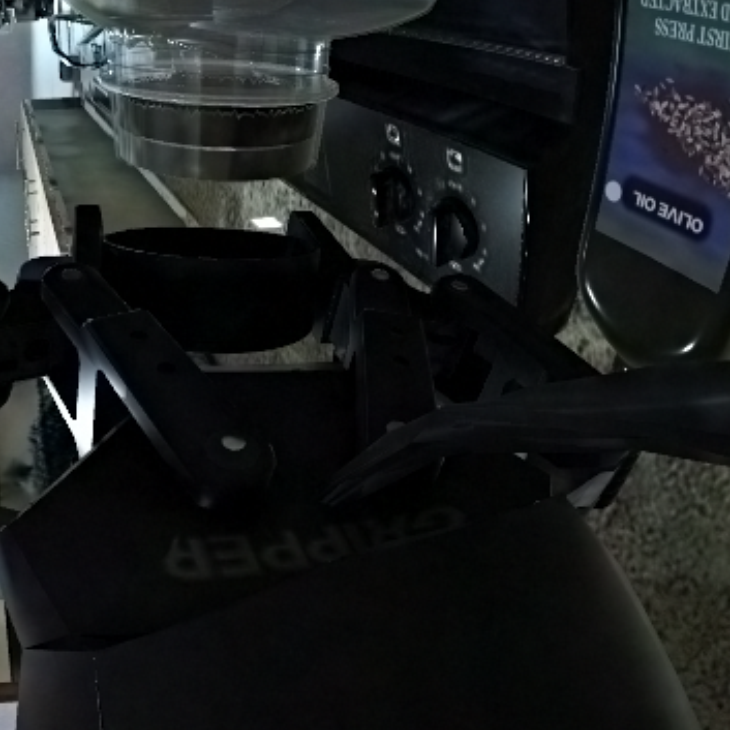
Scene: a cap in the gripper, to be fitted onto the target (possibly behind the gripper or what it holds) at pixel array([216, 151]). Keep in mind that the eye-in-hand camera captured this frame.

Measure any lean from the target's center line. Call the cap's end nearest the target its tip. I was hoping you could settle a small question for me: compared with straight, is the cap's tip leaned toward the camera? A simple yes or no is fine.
No

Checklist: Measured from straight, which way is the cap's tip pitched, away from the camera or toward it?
The tip is pitched 15° away from the camera.

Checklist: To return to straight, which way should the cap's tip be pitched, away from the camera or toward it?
The tip should be pitched 15° toward the camera.
